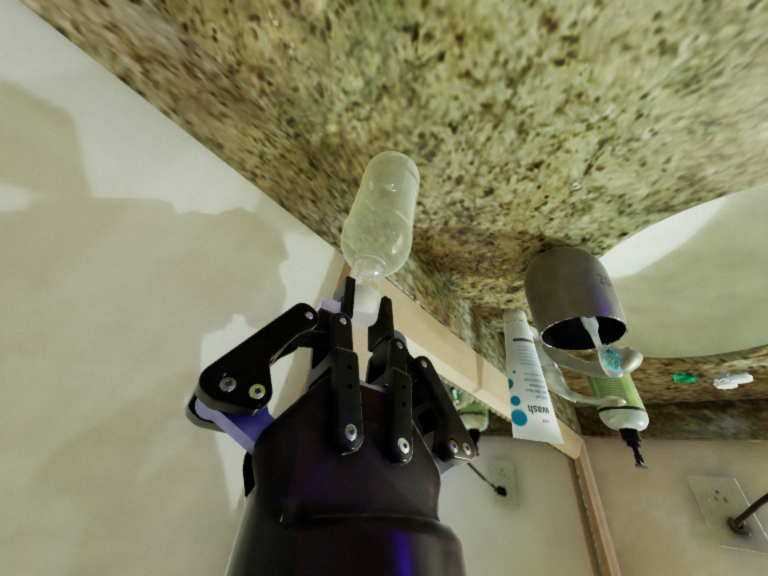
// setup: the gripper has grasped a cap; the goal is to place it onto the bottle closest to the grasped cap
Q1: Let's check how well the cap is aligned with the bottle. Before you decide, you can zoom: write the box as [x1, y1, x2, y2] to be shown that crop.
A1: [330, 270, 430, 370]
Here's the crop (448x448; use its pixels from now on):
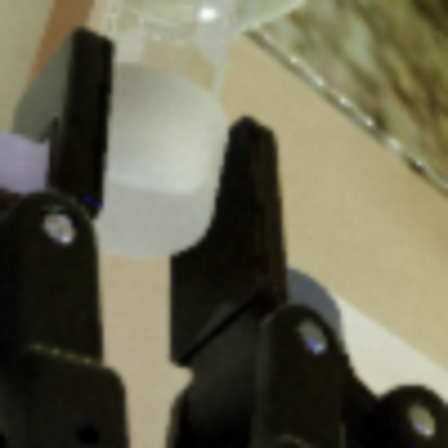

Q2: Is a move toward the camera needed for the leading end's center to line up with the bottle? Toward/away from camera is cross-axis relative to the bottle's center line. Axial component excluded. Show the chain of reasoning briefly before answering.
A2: Leading end at (144,117), bottle at (159,70)
Gap along the axis ≈ 7.6 mm
Pushed straight on, it lands at (153,81)
Its miss has a component of 12.1 px away from the camera
Scale that way ≈ 3.6 px/mm
Offset = 12.1 / 3.6 = 3.4 mm
Answer: yes

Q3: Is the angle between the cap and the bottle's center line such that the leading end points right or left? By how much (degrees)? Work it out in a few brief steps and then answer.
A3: Leading end at (144,117)
10 mm back along its center line: (132,167)
If it were straight, that would be at (131,167)
The difference has a component of 1.1 px right
At about 6.36 px/mm, that's 1.1 / 6.36 = 0.2 mm
Its tail end leans asin(0.2 / 10) = 1° that way, so its leading end points left
Answer: left, 1°

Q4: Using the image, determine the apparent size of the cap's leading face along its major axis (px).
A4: 172 px

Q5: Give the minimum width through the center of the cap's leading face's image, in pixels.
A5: 100 px

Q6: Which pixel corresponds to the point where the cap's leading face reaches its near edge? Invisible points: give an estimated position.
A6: (156,65)

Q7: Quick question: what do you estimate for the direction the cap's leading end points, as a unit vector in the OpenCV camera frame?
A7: [0.13, -0.77, 0.62]

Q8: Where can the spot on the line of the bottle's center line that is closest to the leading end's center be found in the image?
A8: (149,106)
